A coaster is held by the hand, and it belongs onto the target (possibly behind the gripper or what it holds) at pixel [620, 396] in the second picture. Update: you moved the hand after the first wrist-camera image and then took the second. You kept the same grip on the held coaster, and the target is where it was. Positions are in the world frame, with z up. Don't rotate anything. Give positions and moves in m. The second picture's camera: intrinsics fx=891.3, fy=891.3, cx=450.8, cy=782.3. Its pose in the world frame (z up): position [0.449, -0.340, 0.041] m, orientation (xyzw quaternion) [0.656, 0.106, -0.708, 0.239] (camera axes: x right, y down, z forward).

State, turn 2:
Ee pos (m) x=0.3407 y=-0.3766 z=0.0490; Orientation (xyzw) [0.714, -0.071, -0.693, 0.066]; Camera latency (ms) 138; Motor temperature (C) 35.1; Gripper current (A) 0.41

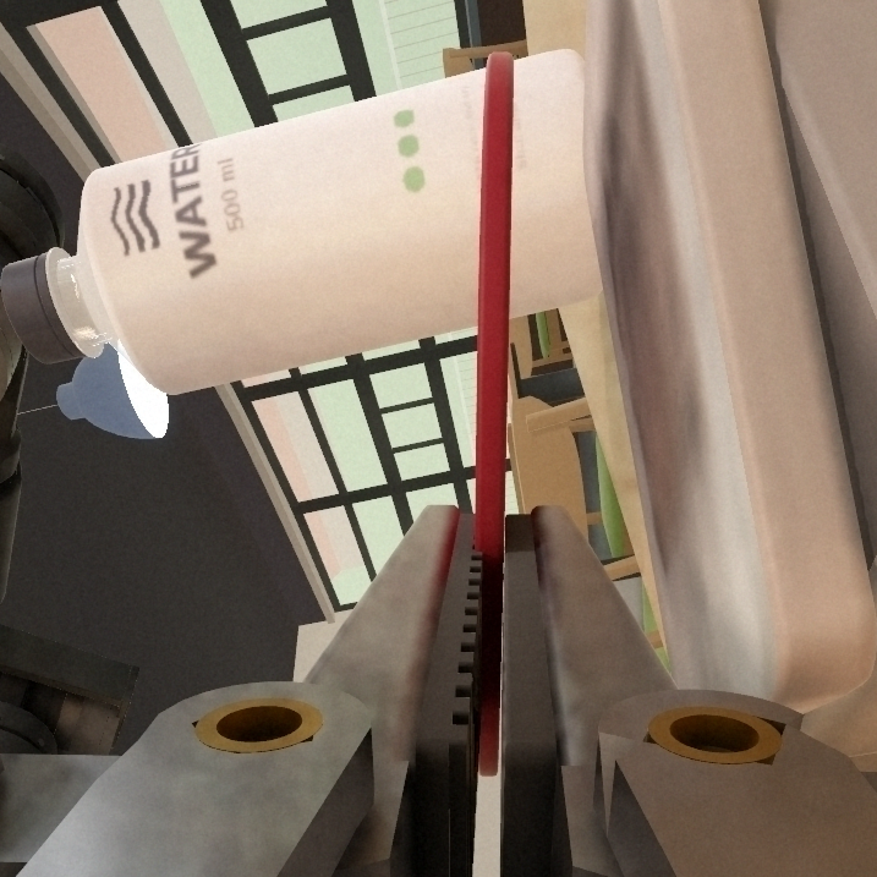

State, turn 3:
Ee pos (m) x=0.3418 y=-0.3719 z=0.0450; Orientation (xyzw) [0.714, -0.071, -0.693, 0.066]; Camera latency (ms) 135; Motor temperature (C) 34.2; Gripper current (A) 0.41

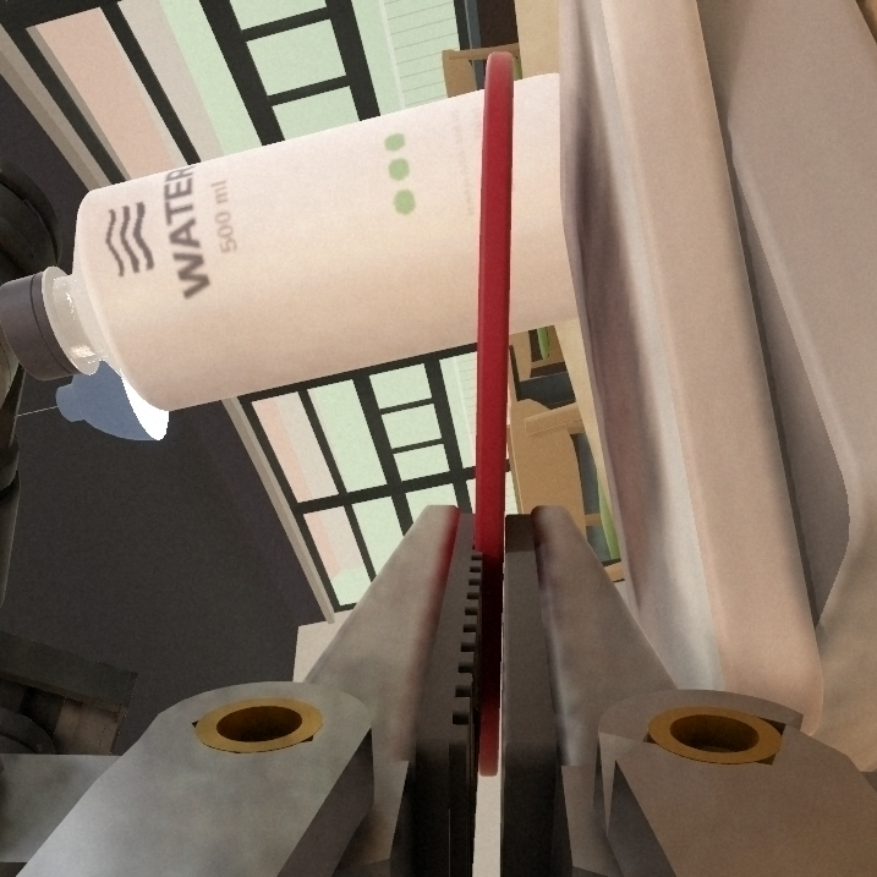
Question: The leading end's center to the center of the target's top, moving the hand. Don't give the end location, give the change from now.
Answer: x=0.0187 y=0.0075 z=-0.0151
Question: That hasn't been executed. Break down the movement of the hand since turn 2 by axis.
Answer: x=0.0011 y=0.0047 z=-0.0040
